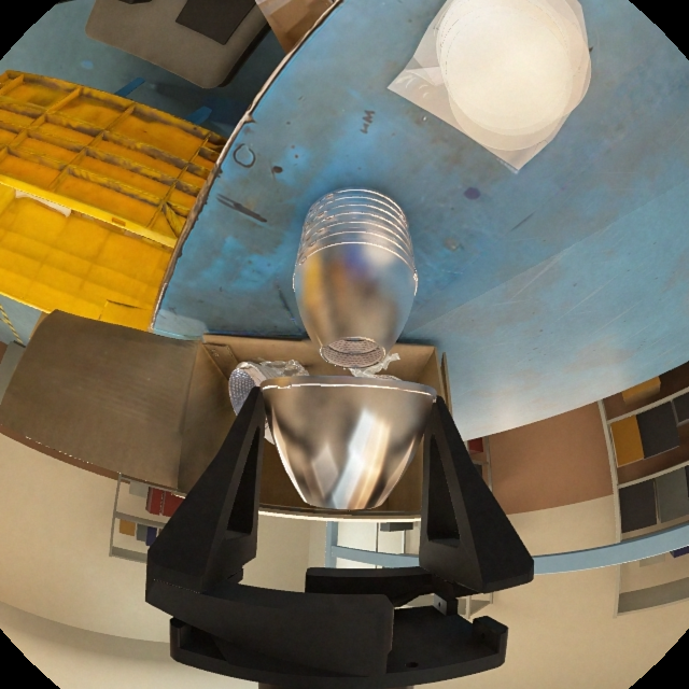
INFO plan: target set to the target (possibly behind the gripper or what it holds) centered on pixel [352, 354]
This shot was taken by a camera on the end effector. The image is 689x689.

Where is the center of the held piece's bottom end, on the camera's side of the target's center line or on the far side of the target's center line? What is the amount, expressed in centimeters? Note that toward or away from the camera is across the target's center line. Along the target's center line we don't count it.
camera's side, 1.5 cm
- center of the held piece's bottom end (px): (348, 391)
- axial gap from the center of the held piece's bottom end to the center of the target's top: 2.6 cm
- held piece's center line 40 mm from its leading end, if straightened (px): (343, 490)
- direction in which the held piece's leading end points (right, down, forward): [0.05, -0.96, 0.28]
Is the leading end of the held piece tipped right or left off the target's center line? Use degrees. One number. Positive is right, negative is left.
0
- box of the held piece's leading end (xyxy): [260, 375, 436, 401]
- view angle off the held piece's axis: 82°
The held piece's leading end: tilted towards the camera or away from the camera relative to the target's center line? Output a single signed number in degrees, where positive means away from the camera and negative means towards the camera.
-14
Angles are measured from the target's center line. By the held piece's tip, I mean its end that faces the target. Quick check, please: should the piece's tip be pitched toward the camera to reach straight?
No
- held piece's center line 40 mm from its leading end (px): (343, 489)
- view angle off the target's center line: 61°
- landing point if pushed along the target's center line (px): (350, 338)
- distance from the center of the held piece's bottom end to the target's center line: 1.5 cm
